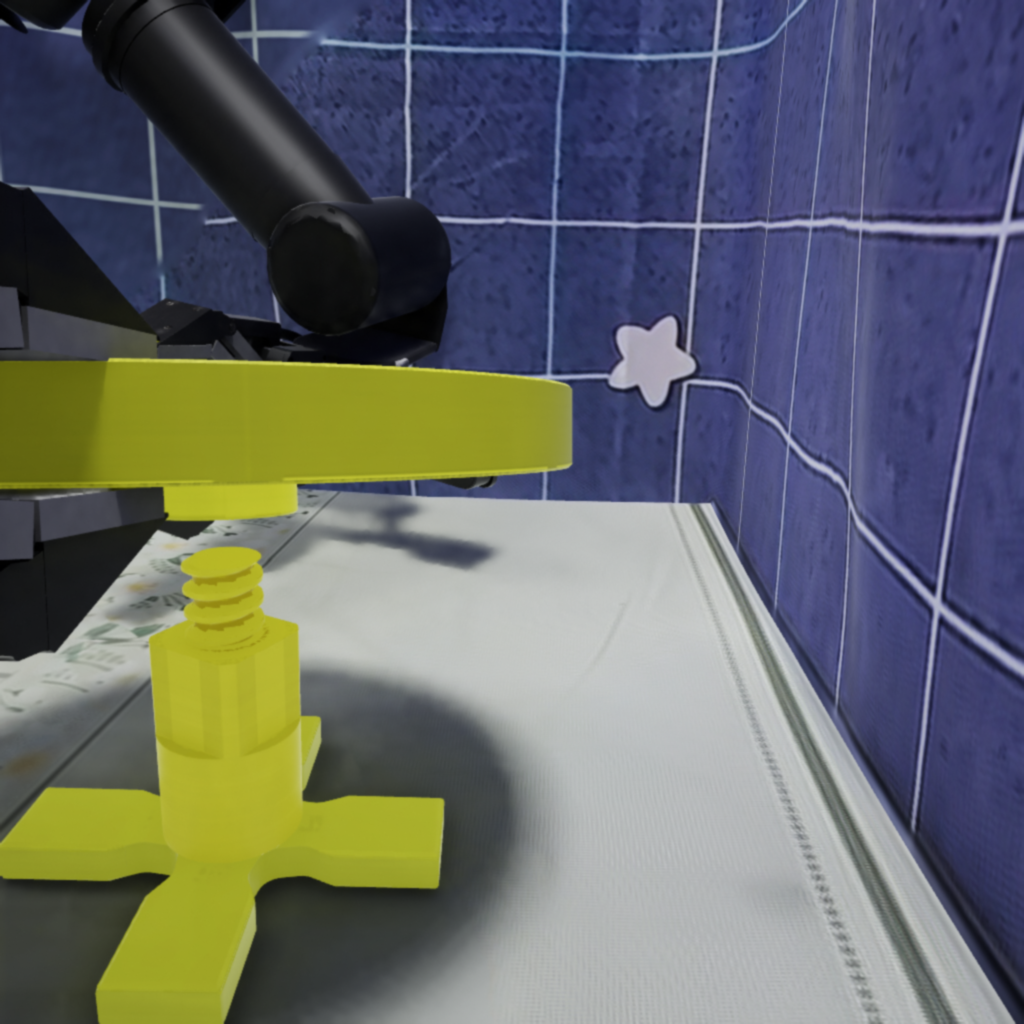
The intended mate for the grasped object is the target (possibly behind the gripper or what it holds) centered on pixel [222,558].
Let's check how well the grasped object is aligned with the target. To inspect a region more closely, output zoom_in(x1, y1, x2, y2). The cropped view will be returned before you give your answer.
zoom_in(100, 340, 360, 600)
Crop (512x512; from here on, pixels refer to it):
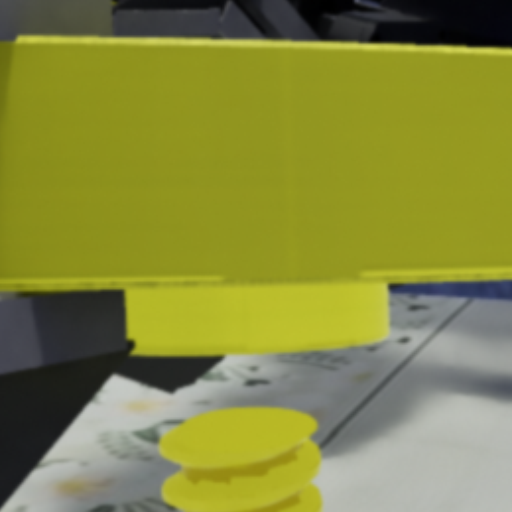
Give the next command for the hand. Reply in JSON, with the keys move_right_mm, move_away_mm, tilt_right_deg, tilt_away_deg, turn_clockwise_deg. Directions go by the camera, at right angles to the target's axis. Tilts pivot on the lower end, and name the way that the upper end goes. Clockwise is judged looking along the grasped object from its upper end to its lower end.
{"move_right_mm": -0.1, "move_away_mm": 0.1, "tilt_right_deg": -1, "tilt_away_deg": -12, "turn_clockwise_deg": 0}
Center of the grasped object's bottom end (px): (238, 341)
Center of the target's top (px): (241, 429)
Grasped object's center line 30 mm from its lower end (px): (230, 126)
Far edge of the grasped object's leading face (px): (237, 330)
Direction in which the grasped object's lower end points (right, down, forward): [0.00, 1.00, 0.09]
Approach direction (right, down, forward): [-0.05, 0.96, 0.28]
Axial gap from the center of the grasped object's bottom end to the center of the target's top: 13.1 mm
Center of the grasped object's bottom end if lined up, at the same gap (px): (236, 341)
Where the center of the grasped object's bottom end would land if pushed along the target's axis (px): (242, 429)
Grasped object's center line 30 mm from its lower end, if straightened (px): (227, 129)
